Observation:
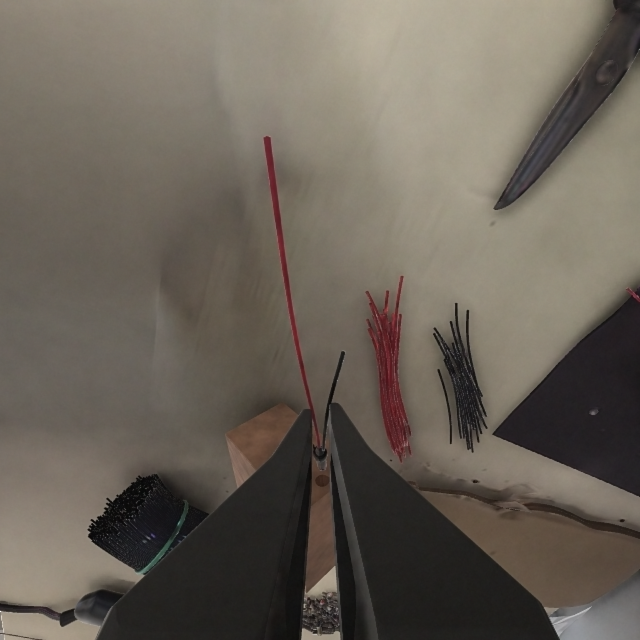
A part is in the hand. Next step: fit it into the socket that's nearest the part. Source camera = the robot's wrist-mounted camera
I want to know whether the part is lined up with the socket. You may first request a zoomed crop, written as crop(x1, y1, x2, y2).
crop(240, 390, 420, 570)
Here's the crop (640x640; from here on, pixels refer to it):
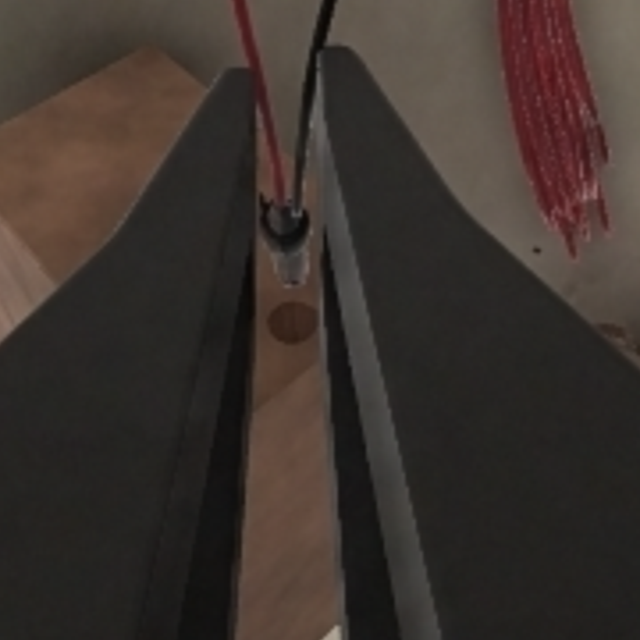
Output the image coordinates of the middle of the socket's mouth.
[295, 321]
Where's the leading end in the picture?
[292, 274]
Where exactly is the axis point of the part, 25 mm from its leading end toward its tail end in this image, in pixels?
[279, 173]
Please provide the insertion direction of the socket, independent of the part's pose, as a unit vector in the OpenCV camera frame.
[0.06, 0.90, 0.42]
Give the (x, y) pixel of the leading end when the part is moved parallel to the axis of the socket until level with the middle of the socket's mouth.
[300, 384]
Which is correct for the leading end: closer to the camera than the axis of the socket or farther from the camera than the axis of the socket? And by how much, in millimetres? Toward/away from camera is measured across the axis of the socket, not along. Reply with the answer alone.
9 mm closer
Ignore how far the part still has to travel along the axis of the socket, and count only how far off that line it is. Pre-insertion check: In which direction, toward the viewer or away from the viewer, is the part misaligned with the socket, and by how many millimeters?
Toward the viewer, 9 mm
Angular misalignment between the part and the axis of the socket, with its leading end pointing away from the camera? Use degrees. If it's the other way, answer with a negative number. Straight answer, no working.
19
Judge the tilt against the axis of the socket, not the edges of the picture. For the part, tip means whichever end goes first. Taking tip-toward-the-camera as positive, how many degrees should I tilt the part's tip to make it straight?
19 degrees
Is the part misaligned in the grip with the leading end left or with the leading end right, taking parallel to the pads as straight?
right
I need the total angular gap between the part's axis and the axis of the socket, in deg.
19
